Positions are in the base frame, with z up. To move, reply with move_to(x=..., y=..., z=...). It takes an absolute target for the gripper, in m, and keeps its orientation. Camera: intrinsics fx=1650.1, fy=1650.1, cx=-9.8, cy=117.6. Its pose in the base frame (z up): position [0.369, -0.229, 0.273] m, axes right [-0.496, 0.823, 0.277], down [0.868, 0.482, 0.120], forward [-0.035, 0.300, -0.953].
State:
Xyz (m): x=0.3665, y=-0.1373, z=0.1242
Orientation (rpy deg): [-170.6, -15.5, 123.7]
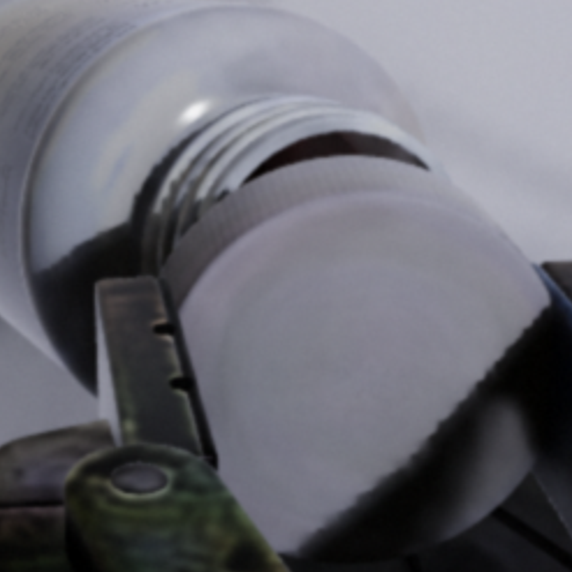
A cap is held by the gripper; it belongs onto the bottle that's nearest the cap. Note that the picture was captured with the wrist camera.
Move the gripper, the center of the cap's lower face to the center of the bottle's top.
move_to(x=0.3594, y=-0.1336, z=0.1109)
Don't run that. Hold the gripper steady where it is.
move_to(x=0.3665, y=-0.1373, z=0.1242)
